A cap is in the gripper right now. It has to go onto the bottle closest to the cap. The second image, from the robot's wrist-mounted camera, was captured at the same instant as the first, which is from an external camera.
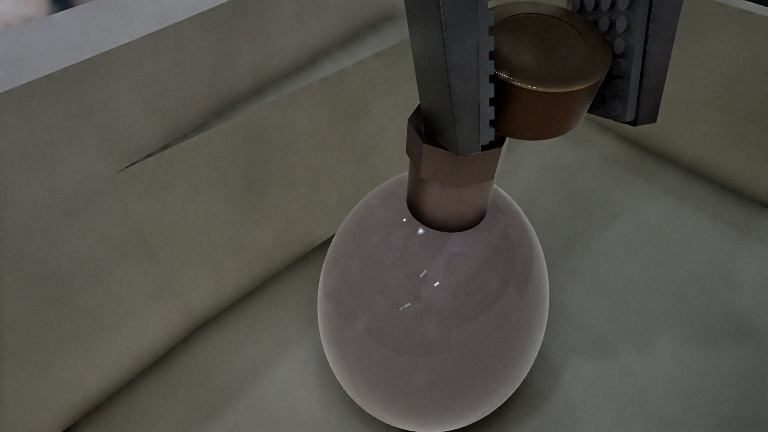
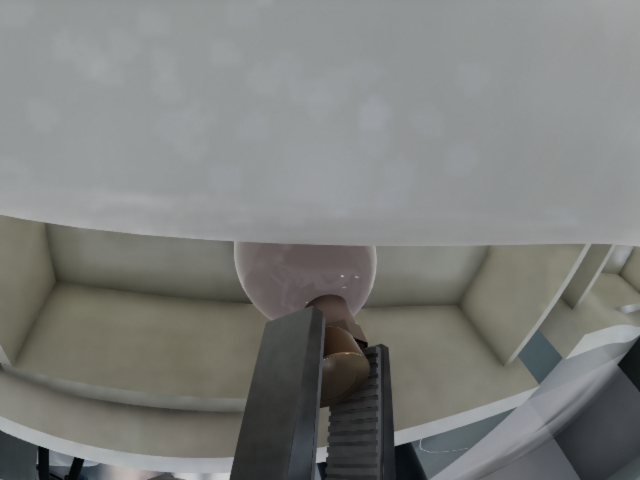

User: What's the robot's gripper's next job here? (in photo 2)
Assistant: Tilt the cap's tail end 7.6 deg to the left and 3.1 deg away from the viewer, pivoting on its leading end. Move the cap 9 mm to the right and 11 mm away from the viewer. Then guide it straight on.
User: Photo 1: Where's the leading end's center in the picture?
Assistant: x=520, y=95
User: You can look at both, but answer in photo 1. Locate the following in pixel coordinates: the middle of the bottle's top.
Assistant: x=460, y=121
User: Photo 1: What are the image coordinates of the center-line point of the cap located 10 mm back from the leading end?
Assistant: x=533, y=58
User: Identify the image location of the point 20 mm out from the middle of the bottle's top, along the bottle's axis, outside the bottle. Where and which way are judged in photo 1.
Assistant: x=475, y=37
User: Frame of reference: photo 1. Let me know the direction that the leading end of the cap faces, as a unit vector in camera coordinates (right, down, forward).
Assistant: [-0.02, 0.55, 0.83]
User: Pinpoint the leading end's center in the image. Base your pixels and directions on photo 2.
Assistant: x=317, y=355
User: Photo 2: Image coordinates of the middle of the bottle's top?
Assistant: x=341, y=356
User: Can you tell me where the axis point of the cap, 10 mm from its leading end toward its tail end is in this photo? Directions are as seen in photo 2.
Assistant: x=327, y=374
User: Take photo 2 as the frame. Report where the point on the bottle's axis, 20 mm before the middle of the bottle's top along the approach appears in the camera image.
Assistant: x=356, y=397
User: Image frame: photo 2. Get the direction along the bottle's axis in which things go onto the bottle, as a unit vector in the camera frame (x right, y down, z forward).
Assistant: [-0.23, -0.51, 0.83]
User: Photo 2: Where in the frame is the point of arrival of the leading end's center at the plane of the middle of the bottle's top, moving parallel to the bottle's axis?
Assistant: x=315, y=347
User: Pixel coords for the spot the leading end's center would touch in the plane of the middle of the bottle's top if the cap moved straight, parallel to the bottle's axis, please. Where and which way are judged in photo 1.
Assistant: x=515, y=110
